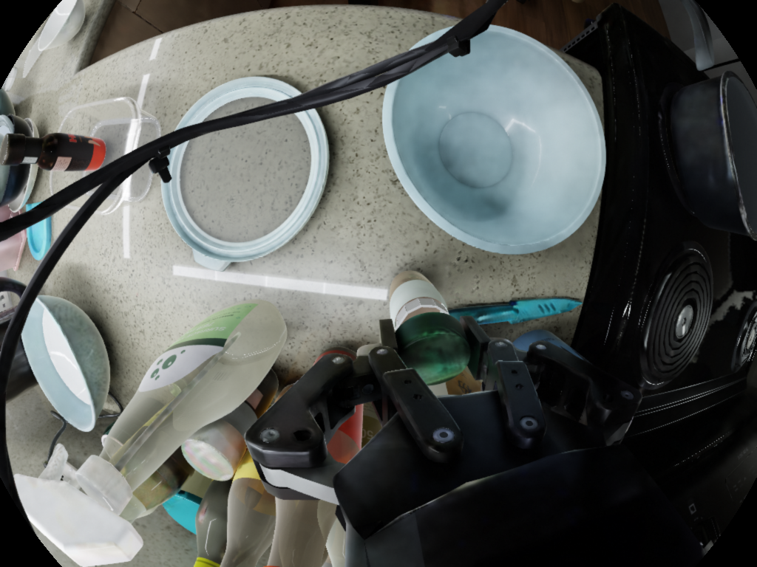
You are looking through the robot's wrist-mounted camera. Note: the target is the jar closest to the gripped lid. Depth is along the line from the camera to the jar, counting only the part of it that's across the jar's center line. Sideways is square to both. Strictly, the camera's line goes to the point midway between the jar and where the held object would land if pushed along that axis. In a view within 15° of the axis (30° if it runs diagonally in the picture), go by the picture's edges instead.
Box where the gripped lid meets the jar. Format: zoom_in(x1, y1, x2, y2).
zoom_in(340, 270, 470, 400)
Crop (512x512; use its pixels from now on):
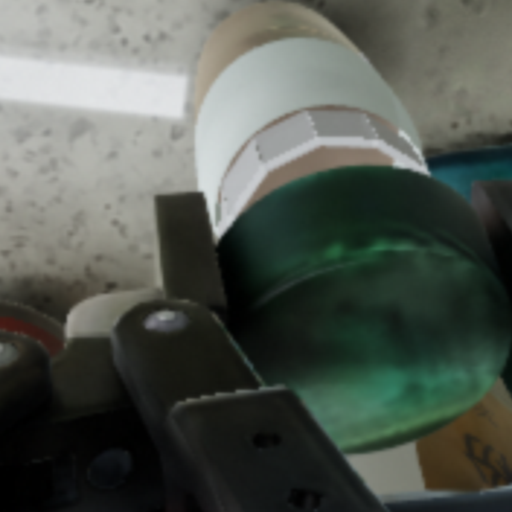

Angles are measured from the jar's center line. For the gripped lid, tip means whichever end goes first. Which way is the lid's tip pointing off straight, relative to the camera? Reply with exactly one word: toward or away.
toward

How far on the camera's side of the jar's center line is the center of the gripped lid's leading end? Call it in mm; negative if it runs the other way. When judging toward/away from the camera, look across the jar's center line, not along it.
2.0

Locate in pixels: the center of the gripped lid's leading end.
(347, 276)

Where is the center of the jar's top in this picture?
(337, 245)

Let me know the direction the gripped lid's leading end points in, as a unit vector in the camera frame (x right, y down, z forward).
[-0.03, -0.54, 0.84]

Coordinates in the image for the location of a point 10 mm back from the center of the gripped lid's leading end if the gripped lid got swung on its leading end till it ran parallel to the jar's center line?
(358, 307)

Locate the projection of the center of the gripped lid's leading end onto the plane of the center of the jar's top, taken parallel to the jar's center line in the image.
(331, 235)
